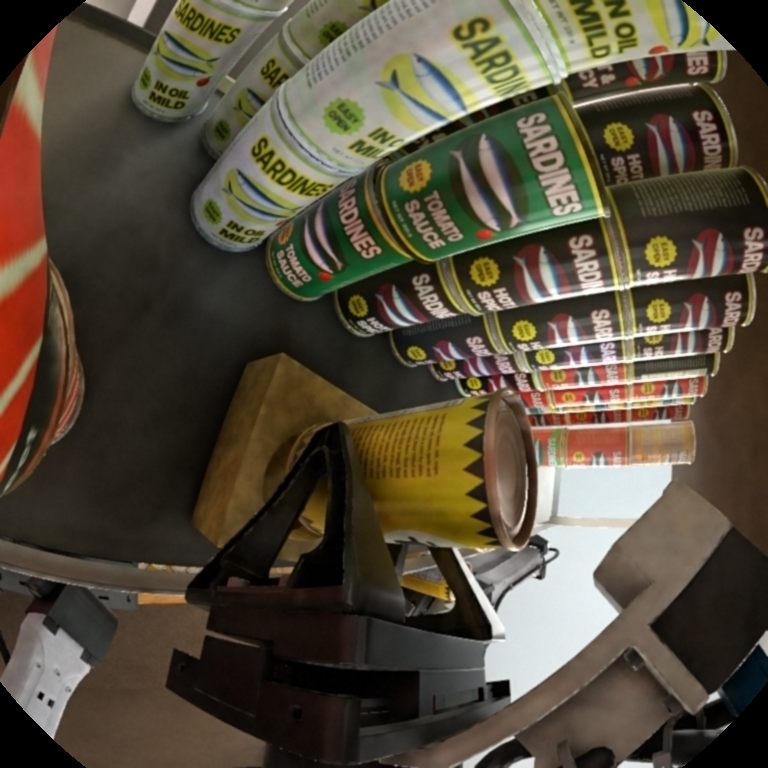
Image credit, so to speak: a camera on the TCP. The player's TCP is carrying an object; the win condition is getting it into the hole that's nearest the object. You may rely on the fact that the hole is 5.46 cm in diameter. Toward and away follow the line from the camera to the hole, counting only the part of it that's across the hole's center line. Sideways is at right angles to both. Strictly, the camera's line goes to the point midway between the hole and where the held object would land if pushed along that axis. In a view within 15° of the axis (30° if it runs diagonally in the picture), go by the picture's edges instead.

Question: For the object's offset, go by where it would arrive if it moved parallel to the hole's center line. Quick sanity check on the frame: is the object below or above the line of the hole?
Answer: Above
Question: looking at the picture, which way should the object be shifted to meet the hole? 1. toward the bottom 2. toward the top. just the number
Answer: 1
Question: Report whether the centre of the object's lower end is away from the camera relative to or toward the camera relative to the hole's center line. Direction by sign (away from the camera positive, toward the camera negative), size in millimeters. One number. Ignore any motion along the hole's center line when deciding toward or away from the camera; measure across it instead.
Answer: +3
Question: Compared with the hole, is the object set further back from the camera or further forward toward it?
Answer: Further back
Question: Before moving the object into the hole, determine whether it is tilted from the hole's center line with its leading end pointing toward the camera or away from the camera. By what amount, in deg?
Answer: toward, 1 degree
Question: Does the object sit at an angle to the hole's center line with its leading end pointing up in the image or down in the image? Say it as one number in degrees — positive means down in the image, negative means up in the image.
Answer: +8
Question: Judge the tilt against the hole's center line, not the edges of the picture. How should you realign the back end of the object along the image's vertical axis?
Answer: Tilt it down
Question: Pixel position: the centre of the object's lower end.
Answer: (331, 479)
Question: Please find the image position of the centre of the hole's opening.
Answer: (312, 486)
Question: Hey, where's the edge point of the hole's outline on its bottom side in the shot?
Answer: (301, 541)
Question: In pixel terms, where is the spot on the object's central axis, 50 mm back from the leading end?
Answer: (423, 476)
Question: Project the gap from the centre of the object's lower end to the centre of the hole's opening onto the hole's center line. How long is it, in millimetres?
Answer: 9 mm
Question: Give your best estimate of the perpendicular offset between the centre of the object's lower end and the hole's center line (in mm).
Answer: 6 mm
